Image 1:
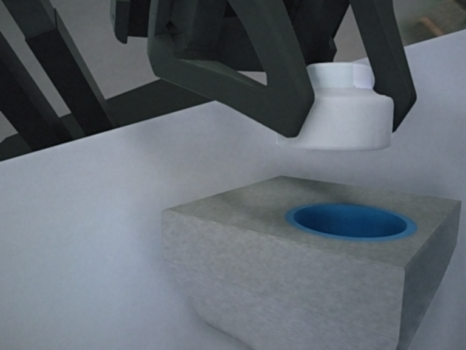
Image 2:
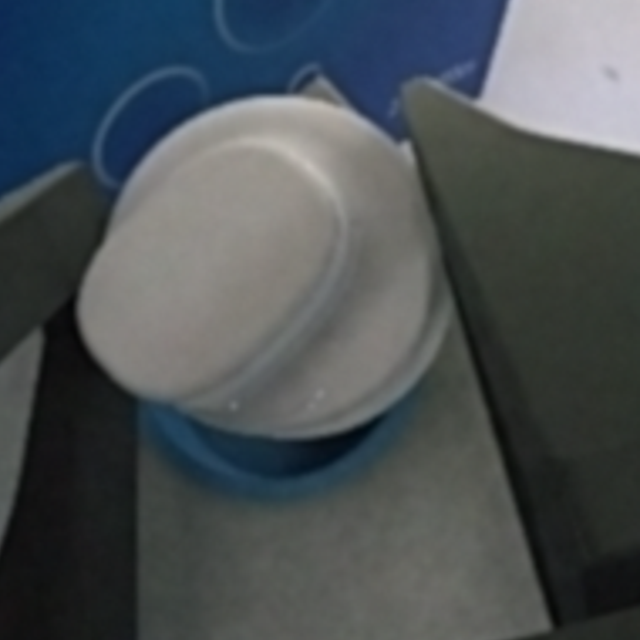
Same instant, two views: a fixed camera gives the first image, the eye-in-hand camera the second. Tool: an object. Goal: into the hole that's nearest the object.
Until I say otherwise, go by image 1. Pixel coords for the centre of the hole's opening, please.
[348, 219]
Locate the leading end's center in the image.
[331, 145]
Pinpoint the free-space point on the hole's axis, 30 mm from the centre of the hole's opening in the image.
[354, 127]
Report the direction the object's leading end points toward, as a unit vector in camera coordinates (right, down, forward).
[0.00, 0.99, 0.16]
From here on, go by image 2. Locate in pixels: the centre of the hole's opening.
[267, 346]
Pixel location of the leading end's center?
[295, 282]
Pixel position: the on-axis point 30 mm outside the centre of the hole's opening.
[197, 306]
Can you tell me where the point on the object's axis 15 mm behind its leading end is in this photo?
[260, 255]
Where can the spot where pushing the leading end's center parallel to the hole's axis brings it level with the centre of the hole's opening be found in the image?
[336, 319]
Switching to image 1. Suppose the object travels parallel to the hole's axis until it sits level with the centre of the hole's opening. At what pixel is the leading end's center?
[327, 224]
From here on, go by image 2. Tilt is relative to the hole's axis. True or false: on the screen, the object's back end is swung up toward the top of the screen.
False
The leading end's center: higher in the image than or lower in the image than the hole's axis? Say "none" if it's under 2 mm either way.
Higher
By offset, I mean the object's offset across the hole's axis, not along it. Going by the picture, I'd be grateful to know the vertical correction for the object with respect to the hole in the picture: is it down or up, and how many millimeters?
Down, 3 mm
